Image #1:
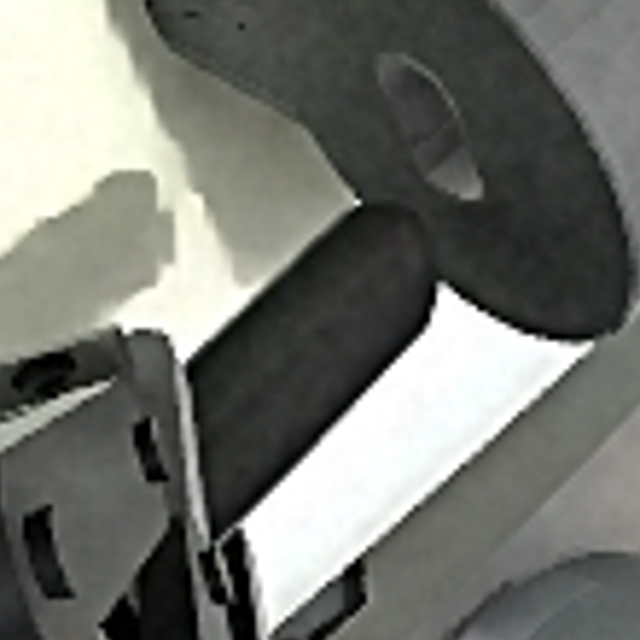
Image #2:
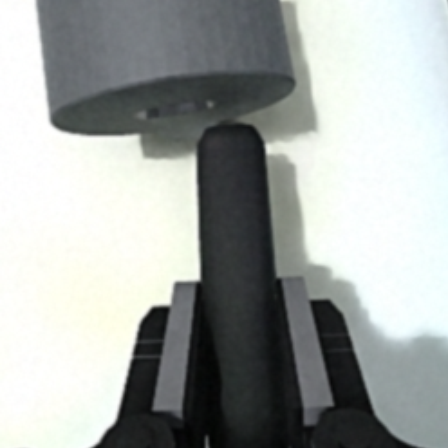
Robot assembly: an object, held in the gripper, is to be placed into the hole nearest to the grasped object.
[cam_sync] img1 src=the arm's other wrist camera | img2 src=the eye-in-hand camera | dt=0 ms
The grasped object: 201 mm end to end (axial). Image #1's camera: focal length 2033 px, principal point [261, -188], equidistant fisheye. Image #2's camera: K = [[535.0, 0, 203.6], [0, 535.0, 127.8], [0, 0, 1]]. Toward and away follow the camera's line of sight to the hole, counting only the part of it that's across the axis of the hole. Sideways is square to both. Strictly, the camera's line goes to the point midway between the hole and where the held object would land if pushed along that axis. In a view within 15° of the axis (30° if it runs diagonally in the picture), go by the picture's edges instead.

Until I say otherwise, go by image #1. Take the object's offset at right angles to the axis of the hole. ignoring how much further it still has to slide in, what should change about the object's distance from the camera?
make it closer
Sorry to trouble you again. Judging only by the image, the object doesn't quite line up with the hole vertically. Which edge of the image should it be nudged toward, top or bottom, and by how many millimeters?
Top, 8.4 mm
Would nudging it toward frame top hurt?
No
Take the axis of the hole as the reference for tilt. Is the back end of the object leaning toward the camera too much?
Yes
